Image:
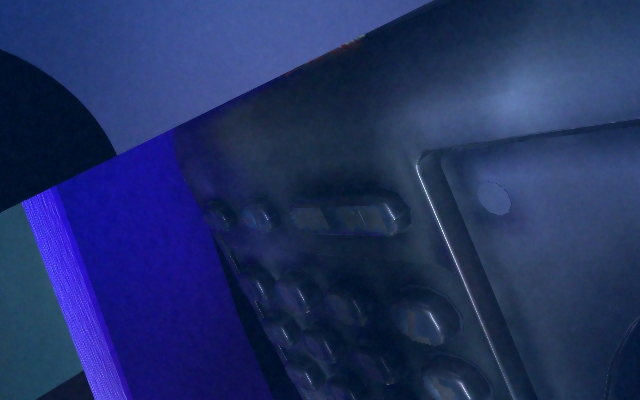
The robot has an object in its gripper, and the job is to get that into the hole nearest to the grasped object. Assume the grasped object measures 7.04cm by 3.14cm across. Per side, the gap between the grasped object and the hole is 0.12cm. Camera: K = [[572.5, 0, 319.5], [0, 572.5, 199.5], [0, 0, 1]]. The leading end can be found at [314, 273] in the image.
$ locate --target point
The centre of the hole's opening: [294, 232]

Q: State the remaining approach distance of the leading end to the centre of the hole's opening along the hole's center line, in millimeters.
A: 14.9 mm
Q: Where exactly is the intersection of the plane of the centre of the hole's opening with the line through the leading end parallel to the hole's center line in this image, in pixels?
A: [274, 268]
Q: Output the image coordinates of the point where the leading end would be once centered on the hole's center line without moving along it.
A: [335, 233]
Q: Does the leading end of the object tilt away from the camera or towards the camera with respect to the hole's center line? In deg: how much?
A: 1 degree towards
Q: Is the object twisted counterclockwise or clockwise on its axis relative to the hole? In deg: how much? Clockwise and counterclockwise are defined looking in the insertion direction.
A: 11 degrees counterclockwise
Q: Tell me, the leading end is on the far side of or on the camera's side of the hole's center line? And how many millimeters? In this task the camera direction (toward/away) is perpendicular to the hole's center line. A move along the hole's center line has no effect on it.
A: 4.0 mm to the camera's side
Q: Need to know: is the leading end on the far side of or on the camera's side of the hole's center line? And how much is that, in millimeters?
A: 4.0 mm to the camera's side
